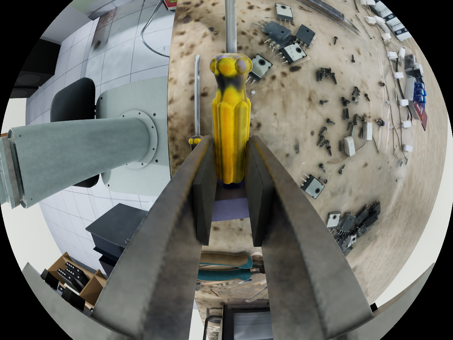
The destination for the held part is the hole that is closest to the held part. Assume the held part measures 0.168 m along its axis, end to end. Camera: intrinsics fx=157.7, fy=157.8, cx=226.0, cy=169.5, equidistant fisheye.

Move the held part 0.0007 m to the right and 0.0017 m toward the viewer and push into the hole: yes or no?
No. That move goes the wrong way. Swing the held part's tail end 4.7° away from the viewer, pivoting on its leading end. Shift the held part 0.0007 m to the right and 0.0017 m away from the viewer. Then push it straight in.
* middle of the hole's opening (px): (231, 179)
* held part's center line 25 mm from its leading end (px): (231, 142)
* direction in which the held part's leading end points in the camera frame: [0.01, 0.76, 0.65]
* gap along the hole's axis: 0.0037 m
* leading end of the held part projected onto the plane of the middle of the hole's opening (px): (230, 180)
